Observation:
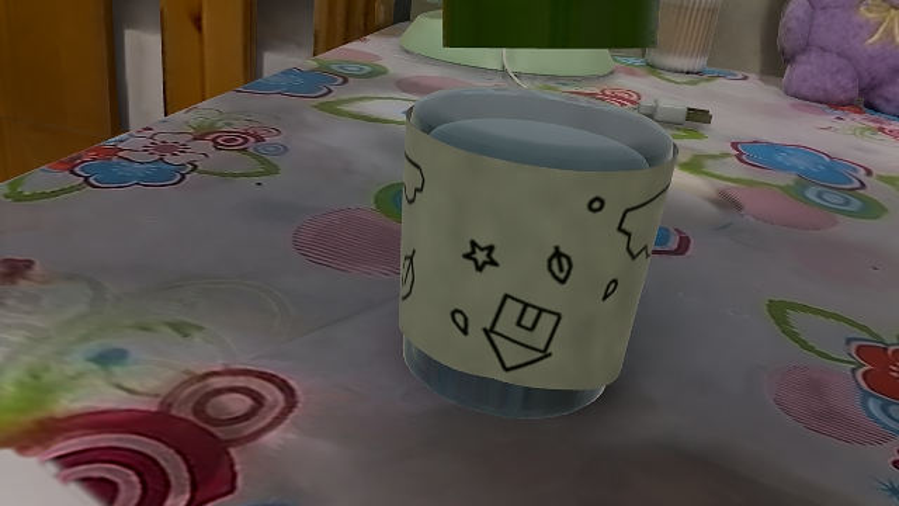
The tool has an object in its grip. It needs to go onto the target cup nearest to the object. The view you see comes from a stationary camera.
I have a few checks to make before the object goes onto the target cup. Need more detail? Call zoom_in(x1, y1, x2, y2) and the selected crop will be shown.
zoom_in(270, 0, 770, 500)
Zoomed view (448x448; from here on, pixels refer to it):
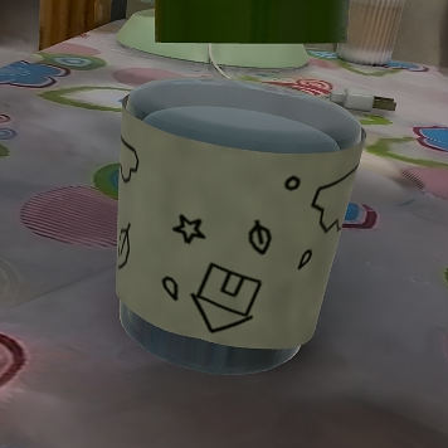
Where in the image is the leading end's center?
x=249, y=42
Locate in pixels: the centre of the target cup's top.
x=245, y=102
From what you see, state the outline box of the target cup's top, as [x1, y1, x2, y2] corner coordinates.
[132, 75, 358, 137]
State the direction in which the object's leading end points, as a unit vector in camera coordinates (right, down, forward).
[0.00, 0.97, 0.26]
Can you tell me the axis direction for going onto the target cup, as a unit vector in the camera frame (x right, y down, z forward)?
[-0.11, 0.91, 0.40]
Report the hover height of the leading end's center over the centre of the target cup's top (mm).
15.7 mm
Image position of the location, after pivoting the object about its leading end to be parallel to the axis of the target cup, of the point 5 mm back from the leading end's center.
x=252, y=23
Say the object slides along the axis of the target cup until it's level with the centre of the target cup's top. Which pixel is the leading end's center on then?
x=241, y=98
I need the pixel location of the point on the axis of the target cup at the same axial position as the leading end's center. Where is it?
x=254, y=45
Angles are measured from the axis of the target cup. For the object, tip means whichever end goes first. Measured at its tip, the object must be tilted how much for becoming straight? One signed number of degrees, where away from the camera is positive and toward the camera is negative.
+8°
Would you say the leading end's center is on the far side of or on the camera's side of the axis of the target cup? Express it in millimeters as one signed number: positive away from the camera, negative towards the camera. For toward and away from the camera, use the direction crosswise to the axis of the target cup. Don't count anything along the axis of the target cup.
3.5
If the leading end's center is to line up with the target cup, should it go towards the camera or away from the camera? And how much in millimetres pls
Towards, 3.5 mm
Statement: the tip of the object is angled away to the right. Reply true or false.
true
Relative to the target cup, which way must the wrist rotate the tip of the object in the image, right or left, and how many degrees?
Left, 7 degrees
